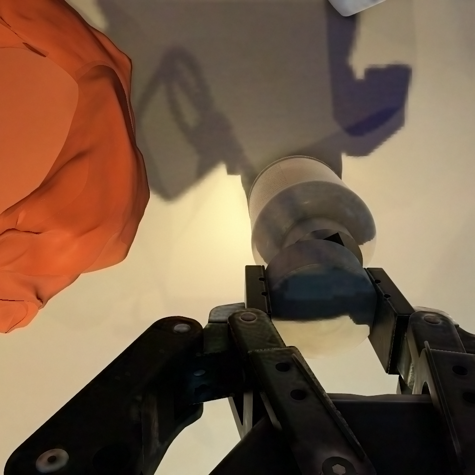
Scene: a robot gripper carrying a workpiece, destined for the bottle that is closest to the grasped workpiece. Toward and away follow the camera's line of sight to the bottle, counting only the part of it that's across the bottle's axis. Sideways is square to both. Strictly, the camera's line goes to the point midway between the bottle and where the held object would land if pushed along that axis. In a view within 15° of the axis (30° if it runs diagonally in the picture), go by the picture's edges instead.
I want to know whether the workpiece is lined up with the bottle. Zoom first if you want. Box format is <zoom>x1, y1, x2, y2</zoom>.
<zoom>150, 170, 370, 390</zoom>
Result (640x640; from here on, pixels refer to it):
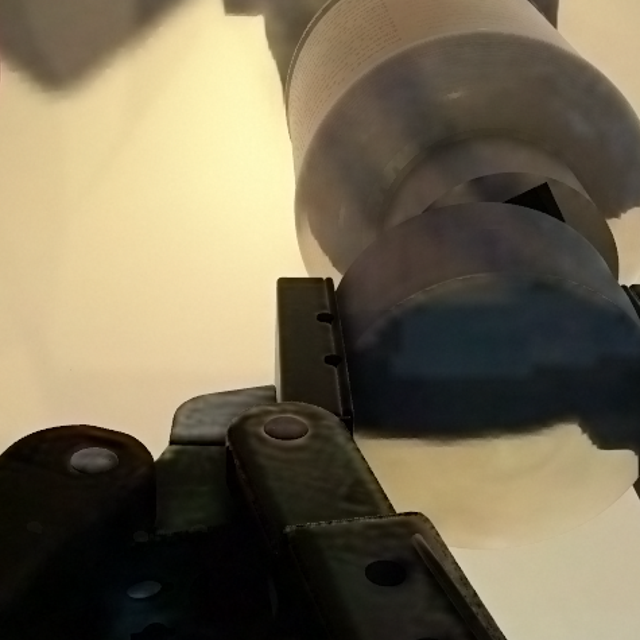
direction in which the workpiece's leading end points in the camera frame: [0.01, -0.44, 0.90]
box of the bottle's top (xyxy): [393, 171, 620, 378]
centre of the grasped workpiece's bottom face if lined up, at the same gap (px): [524, 318]
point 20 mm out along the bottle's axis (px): [535, 343]
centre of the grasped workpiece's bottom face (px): [473, 334]
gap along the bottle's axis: 0.013 m
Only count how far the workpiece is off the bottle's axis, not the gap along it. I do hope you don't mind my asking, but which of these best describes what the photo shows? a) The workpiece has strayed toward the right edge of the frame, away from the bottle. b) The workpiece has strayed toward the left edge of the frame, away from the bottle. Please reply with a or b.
b
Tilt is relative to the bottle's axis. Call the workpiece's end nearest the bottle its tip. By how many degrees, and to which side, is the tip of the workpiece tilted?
3° to the right
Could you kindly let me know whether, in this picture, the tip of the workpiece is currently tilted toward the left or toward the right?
The tip is tilted toward the right.
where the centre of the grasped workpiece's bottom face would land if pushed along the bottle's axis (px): [458, 292]
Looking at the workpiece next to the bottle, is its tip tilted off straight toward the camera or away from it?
Its tip is tilted off toward the camera.
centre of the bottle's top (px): [506, 278]
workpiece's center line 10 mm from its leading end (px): [484, 377]
